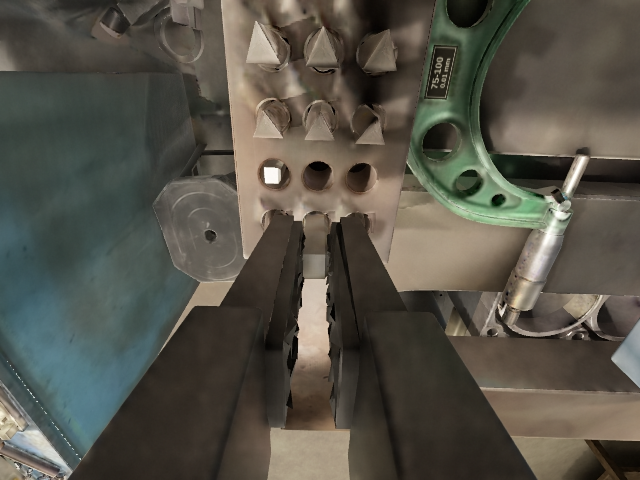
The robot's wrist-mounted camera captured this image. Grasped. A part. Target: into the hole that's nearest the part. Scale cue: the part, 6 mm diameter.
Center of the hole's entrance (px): [318, 176]
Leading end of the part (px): [316, 223]
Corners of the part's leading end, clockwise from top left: [306, 213], [327, 213], [326, 232], [306, 232]
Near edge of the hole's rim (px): [318, 161]
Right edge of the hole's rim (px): [333, 177]
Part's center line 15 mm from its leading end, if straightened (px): [315, 248]
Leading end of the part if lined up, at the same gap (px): [316, 210]
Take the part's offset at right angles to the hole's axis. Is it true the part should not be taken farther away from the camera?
Yes
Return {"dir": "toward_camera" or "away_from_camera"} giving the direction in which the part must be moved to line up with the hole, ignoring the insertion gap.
{"dir": "toward_camera"}
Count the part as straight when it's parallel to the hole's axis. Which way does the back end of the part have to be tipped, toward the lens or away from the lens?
Away from the lens
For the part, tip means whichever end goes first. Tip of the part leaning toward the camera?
No
